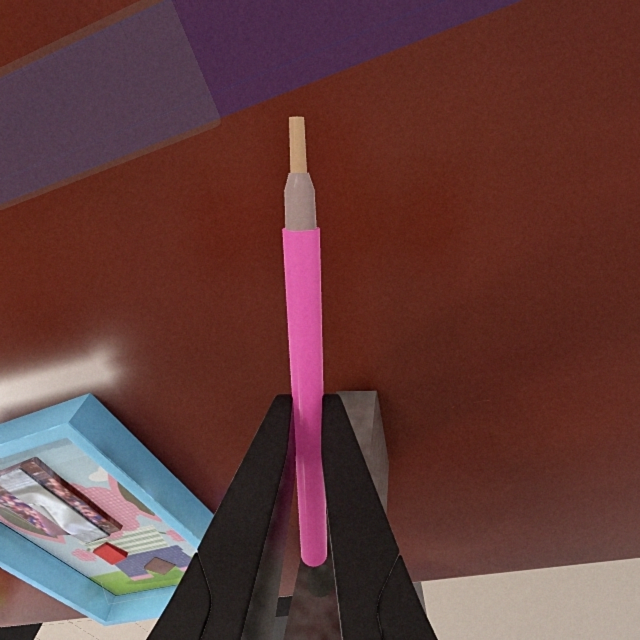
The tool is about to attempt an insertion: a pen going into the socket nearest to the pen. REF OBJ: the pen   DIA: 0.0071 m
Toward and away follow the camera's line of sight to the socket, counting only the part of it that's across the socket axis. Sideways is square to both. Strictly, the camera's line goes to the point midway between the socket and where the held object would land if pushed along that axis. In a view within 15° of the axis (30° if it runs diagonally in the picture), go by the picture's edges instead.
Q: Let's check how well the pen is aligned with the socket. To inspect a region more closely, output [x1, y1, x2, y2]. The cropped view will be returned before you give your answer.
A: [230, 470, 380, 620]
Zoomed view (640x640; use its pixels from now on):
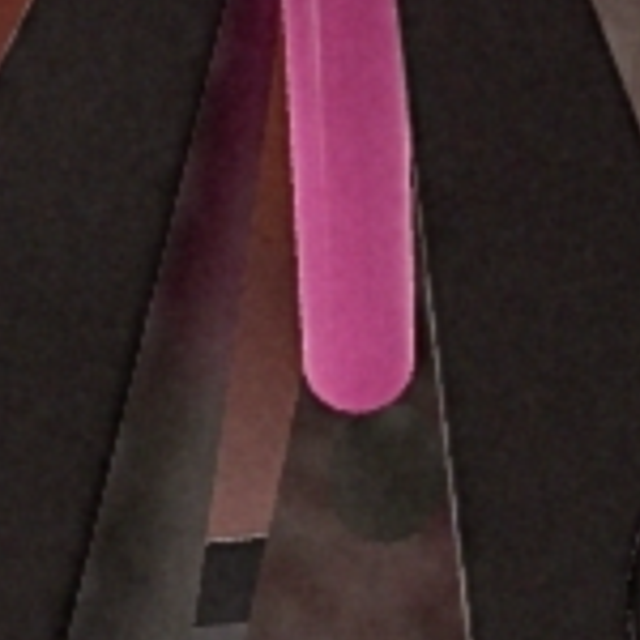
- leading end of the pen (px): (358, 358)
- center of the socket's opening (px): (388, 471)
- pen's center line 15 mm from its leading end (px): (352, 188)
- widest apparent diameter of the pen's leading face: 110 px
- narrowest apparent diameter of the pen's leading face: 102 px
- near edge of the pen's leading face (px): (381, 407)
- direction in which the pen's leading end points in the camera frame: [0.02, 0.93, 0.37]
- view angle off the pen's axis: 36.9°
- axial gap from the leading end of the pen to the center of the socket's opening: 9.5 mm
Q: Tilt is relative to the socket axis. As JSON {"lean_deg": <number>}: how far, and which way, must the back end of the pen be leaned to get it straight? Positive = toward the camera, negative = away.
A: {"lean_deg": 6.2}
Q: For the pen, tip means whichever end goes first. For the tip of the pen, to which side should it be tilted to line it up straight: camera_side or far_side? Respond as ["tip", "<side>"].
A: ["tip", "far_side"]
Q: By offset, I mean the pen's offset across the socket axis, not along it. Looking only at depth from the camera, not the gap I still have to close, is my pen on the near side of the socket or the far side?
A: It's on the far side.
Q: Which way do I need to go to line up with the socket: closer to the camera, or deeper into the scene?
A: Closer to the camera.
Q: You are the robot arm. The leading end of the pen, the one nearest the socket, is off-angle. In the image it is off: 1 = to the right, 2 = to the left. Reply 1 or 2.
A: 2
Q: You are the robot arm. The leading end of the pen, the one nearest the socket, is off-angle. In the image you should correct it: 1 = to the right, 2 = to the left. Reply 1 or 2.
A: 1
